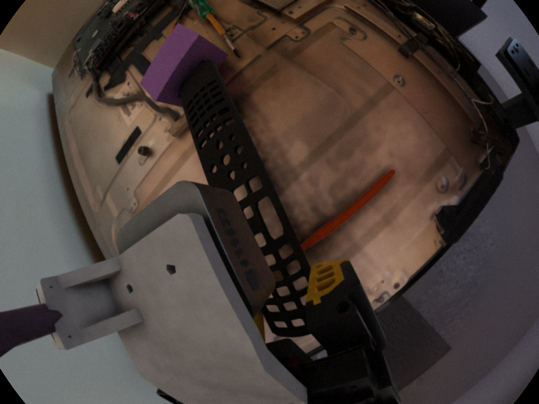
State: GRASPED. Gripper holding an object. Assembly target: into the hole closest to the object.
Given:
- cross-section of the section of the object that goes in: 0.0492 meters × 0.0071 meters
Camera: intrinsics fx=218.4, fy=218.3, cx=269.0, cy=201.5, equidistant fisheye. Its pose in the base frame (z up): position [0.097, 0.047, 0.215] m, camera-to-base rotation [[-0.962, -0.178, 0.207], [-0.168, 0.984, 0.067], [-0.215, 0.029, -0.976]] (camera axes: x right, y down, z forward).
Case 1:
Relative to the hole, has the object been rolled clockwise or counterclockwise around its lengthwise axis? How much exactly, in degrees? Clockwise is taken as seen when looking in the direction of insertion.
0.4 degrees clockwise
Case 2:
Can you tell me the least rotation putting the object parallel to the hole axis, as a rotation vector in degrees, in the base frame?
[-4, -6, 19]
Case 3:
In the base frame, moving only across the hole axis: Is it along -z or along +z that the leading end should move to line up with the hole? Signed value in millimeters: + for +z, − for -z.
-7.7
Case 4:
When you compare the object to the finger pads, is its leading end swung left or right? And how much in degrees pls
1.7 degrees right
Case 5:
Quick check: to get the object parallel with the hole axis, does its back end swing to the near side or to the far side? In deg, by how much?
8.1 degrees to the far side
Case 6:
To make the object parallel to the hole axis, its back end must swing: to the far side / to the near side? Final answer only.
Far side
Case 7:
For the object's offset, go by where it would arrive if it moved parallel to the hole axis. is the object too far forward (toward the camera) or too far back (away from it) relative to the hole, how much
too far forward, 7.5 mm
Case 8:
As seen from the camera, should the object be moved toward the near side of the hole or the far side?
far
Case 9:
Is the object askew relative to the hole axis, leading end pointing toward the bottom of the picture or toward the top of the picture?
Up
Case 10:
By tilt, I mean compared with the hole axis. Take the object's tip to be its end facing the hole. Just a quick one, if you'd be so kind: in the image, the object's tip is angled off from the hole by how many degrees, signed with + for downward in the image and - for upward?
-18.3°
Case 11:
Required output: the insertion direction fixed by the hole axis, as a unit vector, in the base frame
[0.82, -0.57, 0.00]
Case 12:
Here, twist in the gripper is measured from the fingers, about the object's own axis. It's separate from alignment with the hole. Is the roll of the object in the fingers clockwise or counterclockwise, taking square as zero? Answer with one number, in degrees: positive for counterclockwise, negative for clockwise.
10.8
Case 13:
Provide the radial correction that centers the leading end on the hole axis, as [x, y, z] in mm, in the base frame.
[4.4, 6.3, -7.7]
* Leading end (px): (193, 72)
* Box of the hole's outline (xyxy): [176, 60, 206, 98]
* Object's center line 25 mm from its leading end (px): (199, 86)
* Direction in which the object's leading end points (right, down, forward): [-0.40, -0.89, 0.19]
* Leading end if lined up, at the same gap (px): (192, 80)
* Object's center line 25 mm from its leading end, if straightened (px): (206, 83)
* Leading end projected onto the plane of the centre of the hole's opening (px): (192, 71)
